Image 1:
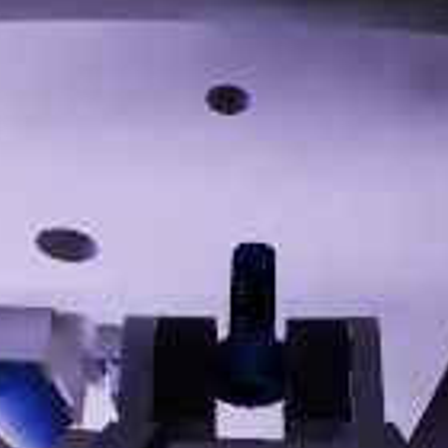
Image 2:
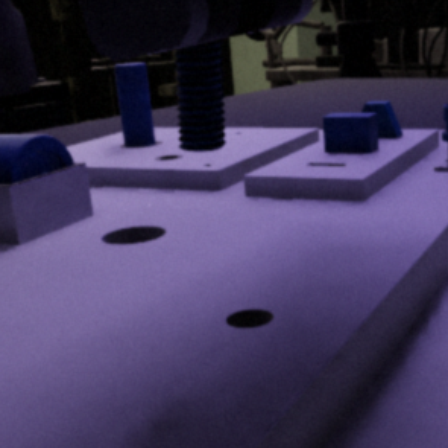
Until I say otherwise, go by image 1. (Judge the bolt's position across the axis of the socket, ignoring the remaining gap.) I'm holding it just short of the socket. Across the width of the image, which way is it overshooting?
To the right.
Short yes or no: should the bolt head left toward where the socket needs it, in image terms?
Yes
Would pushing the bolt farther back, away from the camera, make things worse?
Yes
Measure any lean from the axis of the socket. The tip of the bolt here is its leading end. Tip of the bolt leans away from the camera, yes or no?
Yes
